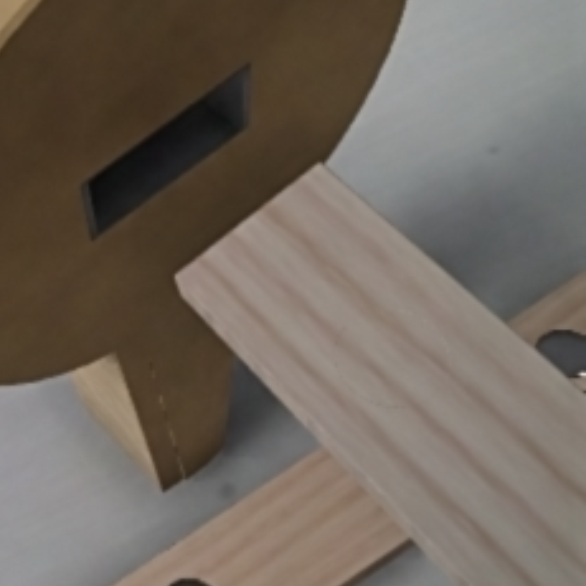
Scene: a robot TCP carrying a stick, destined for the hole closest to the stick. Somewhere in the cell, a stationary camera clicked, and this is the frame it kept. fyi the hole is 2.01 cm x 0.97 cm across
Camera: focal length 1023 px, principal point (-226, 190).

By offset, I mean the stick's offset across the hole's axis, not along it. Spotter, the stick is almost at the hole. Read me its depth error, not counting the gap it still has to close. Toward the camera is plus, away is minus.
-1.8 mm
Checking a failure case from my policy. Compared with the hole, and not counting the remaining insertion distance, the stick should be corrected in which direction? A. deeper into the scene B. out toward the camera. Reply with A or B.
B
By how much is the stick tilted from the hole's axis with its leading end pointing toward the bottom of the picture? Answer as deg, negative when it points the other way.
-6
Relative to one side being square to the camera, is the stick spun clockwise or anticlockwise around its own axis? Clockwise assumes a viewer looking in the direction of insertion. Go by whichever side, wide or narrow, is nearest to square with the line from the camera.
clockwise
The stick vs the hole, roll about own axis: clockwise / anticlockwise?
anticlockwise
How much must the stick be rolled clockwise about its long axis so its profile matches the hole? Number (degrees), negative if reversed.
12
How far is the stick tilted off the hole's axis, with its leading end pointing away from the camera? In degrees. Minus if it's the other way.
-8
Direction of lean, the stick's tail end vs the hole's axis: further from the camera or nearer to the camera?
further
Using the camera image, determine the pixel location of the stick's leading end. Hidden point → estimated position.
(246, 229)
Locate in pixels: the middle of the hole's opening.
(168, 154)
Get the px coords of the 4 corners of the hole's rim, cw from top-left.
(87, 182), (242, 69), (242, 128), (97, 234)
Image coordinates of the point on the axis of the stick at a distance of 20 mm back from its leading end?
(411, 389)
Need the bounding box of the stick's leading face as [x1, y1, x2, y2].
[172, 160, 320, 293]
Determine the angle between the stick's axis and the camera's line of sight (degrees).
76
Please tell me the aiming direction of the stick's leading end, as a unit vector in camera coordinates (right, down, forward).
[-0.49, -0.69, 0.53]
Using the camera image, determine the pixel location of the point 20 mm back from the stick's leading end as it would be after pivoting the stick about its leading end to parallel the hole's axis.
(425, 369)
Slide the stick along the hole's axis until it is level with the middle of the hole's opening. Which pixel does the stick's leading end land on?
(167, 167)
